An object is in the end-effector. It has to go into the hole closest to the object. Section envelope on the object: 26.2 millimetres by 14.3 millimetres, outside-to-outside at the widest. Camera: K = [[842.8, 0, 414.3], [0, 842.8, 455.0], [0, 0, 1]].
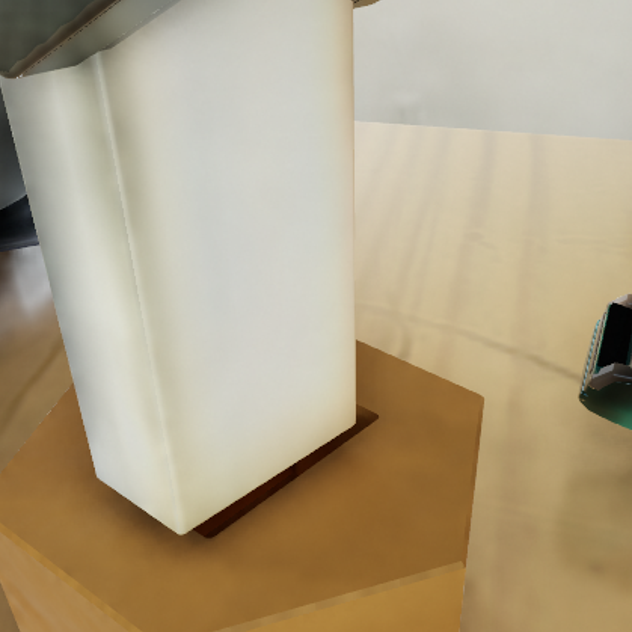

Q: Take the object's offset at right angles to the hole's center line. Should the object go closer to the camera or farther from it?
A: Farther
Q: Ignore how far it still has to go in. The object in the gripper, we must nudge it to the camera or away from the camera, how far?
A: Away from the camera, 3 mm.
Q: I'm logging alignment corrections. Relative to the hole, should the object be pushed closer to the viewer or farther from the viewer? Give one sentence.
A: It should be pushed farther from the viewer.
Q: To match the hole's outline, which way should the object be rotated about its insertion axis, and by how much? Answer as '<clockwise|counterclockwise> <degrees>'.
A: counterclockwise 2
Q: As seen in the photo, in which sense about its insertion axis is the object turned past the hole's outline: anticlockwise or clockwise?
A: clockwise
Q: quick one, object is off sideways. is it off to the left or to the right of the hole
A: to the left
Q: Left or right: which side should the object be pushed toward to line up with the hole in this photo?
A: right
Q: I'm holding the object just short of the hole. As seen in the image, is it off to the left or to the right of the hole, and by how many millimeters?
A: To the left, 2 mm
